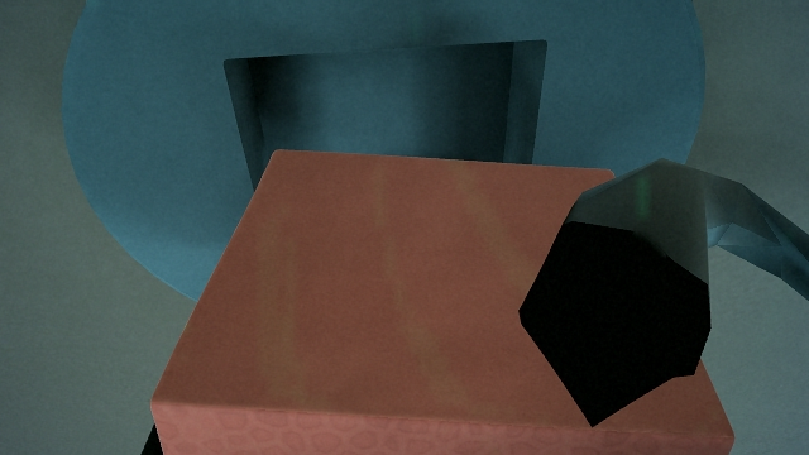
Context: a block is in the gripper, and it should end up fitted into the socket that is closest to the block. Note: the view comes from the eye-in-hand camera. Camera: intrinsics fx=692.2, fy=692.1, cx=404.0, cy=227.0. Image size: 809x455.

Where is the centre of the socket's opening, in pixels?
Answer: (394, 170)
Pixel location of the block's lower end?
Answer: (436, 292)
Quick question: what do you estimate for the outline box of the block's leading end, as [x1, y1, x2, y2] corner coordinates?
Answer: [272, 147, 620, 407]
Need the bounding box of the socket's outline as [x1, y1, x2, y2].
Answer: [221, 37, 553, 271]
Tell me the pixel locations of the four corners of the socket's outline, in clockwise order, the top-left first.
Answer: (221, 59), (553, 37), (519, 251), (273, 271)
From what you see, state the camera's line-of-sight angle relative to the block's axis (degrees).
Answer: 38
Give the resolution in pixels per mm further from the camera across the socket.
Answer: 3.4
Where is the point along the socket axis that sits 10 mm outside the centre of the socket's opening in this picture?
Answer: (397, 203)
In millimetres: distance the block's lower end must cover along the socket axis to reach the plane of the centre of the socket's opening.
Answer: 28.0 mm
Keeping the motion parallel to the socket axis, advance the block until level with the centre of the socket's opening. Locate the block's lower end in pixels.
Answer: (421, 193)
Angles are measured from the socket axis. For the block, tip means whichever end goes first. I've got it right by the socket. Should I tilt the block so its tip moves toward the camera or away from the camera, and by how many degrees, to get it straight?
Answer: Tip toward the camera, 15°
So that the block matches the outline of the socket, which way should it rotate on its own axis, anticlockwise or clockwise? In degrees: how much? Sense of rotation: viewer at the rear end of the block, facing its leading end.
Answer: 3° anticlockwise
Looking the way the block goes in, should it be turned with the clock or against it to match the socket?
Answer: Against it
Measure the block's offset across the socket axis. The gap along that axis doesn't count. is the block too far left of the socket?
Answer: no
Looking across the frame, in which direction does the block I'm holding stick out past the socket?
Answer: To the right.
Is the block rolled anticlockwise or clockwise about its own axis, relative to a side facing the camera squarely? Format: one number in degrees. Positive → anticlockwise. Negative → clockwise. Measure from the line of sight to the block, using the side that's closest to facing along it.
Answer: -1
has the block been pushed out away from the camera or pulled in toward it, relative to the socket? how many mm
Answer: pushed out away from the camera, 8.2 mm
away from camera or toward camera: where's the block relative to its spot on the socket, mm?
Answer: away from camera, 8.2 mm
